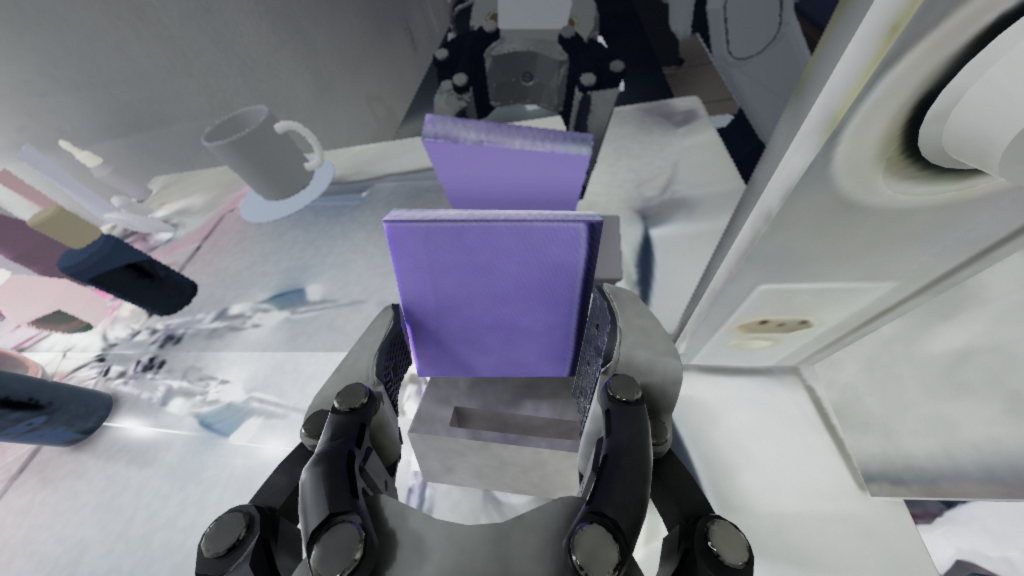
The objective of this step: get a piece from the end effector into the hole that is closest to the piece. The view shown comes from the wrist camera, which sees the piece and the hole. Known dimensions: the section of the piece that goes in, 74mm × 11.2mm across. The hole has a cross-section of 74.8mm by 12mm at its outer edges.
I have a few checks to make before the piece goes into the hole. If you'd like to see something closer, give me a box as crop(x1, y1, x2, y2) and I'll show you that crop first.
crop(300, 90, 690, 480)
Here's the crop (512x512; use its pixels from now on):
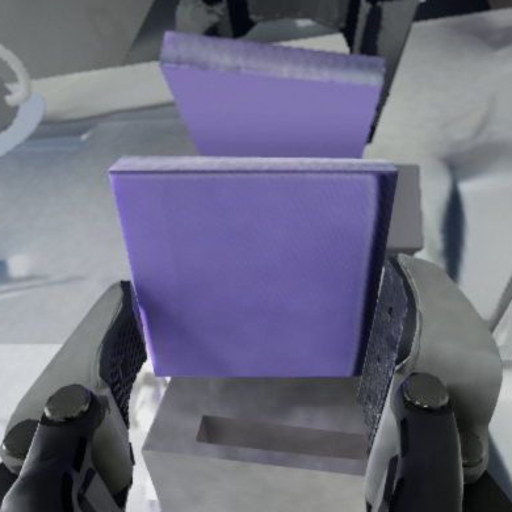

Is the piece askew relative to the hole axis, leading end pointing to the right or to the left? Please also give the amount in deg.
left, 1 degree

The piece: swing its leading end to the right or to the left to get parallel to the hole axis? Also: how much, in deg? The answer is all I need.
right, 1 degree

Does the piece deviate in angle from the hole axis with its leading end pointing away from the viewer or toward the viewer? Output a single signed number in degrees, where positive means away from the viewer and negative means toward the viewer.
0

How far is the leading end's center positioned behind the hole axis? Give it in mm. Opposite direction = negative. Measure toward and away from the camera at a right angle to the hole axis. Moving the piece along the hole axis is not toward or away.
7

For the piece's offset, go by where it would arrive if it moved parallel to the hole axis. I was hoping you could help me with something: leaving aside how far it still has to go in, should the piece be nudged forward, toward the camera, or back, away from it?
forward

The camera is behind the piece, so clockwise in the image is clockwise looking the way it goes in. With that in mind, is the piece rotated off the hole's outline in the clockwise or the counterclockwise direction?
It's rotated off in the counterclockwise direction.

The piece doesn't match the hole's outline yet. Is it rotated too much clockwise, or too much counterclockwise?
It's rotated too much counterclockwise.
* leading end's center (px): (260, 367)
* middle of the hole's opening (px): (290, 438)
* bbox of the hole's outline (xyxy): [198, 415, 386, 462]
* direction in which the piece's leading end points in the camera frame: [-0.01, 0.81, 0.58]
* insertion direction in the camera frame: [0.00, 0.81, 0.59]
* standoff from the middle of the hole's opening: 34 mm
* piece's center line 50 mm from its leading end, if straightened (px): (255, 254)
